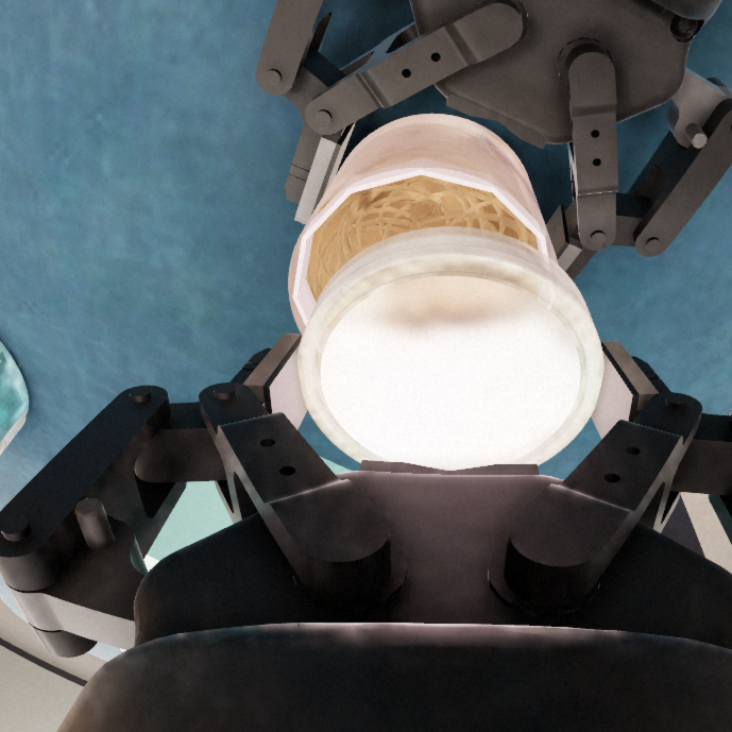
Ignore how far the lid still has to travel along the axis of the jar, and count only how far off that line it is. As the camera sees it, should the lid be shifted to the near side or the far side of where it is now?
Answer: the near side

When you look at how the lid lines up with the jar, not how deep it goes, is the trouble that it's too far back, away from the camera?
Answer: Yes

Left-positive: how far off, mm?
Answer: -9.1 mm

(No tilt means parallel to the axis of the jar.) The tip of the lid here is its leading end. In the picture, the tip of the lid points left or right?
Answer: right

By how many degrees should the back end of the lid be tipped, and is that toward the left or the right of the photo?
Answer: 2°, toward the right.

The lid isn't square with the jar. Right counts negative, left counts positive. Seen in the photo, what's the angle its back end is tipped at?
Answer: 2°
